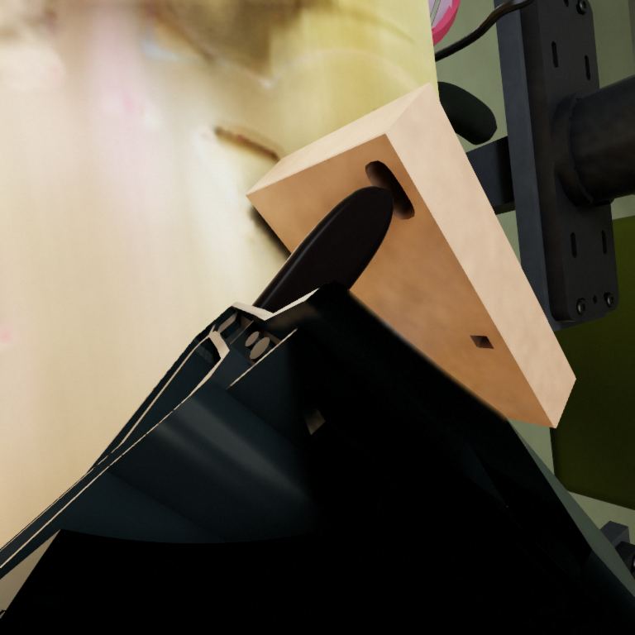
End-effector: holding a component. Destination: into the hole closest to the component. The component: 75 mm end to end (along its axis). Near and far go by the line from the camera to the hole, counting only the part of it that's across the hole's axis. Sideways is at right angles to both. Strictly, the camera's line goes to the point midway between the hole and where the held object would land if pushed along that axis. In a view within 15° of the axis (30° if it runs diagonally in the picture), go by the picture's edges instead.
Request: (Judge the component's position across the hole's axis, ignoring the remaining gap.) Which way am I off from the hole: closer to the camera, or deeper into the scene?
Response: Closer to the camera.
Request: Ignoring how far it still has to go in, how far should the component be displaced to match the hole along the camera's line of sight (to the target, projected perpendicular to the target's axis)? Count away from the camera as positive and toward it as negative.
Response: +5.5 mm
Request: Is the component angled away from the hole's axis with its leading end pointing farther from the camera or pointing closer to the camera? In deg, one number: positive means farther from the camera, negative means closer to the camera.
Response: -8.9
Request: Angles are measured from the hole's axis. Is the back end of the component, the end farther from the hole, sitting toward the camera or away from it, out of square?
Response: Away from it
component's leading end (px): [385, 193]
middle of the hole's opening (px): [390, 191]
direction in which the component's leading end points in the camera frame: [0.61, -0.75, 0.26]
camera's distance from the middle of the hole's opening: 11.9 cm
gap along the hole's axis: 6.5 mm
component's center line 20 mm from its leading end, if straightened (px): [340, 248]
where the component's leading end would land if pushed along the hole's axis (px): [397, 177]
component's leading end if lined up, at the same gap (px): [377, 207]
